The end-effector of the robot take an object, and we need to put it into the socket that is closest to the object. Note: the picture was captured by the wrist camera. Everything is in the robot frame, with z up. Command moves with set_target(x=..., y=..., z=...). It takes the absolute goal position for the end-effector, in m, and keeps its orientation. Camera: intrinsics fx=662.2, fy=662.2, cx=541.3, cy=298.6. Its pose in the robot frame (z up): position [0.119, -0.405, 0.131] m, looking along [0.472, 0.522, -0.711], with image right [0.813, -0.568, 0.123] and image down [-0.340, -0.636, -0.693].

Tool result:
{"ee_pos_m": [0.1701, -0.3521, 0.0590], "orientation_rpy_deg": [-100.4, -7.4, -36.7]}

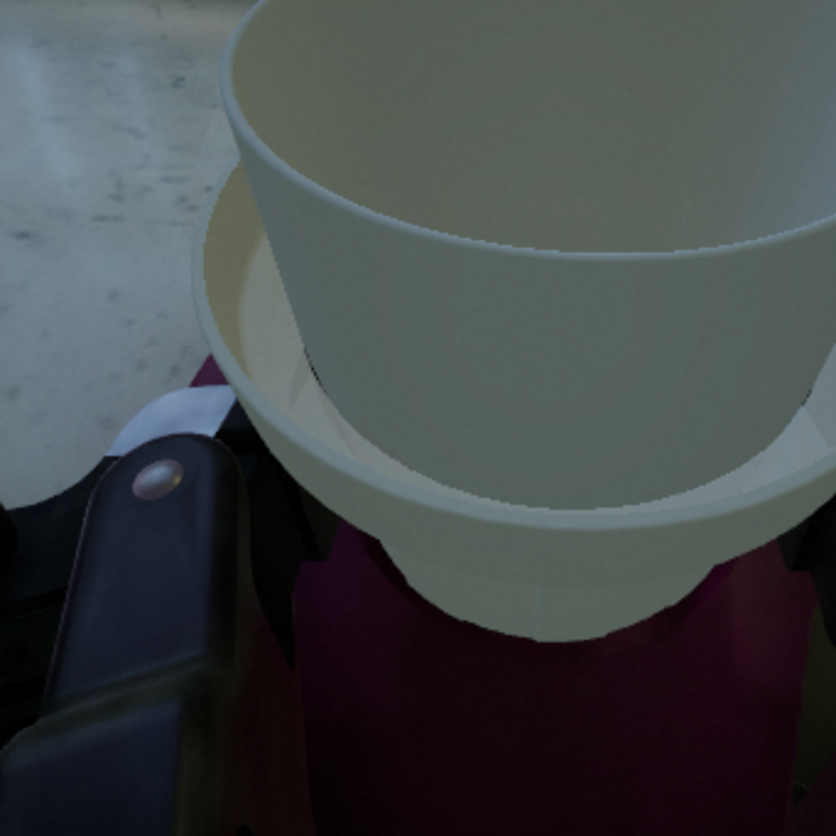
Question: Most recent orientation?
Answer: [-100.4, -7.4, -36.7]
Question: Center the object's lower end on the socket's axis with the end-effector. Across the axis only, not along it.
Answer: set_target(x=0.1735, y=-0.3491, z=0.0590)
